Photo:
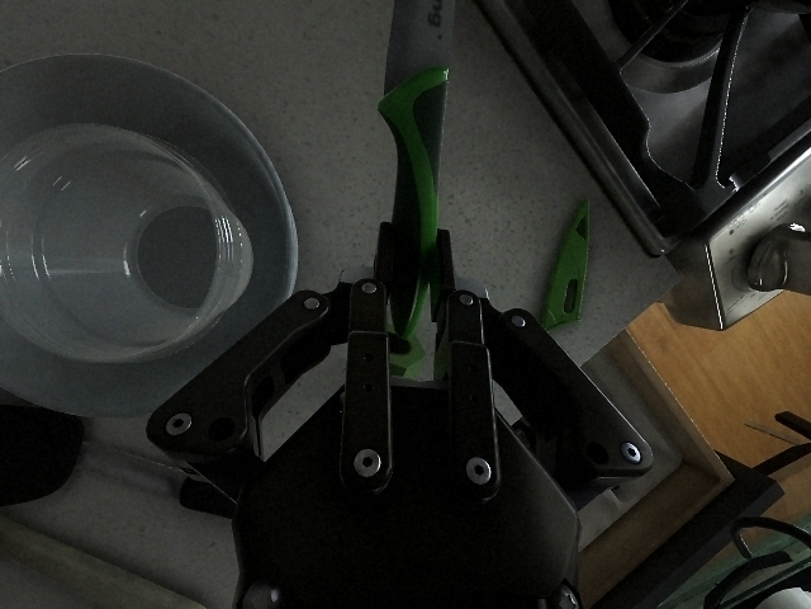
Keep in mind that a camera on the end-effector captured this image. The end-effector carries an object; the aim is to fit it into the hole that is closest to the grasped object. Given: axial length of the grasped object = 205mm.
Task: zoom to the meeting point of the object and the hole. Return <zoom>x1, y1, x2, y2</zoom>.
<zoom>350, 220, 500, 370</zoom>
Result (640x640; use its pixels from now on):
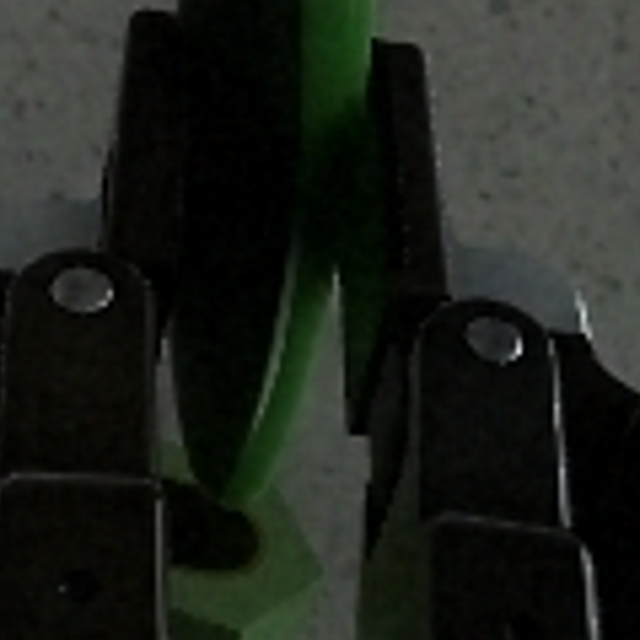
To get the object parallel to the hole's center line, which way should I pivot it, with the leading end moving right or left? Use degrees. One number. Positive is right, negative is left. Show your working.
Leading end at [231, 500]
50 mm back along its center line: [257, 147]
If it were straight, that would be at [375, 151]
The difference has a component of 109.4 px left
At about 9.29 px/mm, that's 109.4 / 9.29 = 11.8 mm
Its back end leans asin(11.8 / 50) = 14° that way, so its leading end points right
Final answer: -14
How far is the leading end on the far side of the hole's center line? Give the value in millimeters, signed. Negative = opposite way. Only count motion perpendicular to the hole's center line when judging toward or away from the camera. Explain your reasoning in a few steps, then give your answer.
Leading end at [231, 500], hole at [186, 524]
Gap along the axis ≈ 5.3 mm
Pushed straight in, it lands at [218, 531]
Its miss has a component of 4.8 px to the far side
Scale that way ≈ 4.67 px/mm
Offset = 4.8 / 4.67 = 1.0 mm
Final answer: 1.0
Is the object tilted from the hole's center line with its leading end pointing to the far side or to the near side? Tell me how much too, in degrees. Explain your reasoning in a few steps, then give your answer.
If it were straight, the object would be seen about 55° from end-on
It's seen about 48° from end-on
Its back end leans 55 - 48 = 7° to the near side, so its leading end points to the far side
Final answer: far side, 7°
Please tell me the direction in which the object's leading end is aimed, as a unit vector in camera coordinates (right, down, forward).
[-0.06, 0.80, 0.59]
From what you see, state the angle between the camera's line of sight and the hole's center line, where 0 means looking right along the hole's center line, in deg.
54°
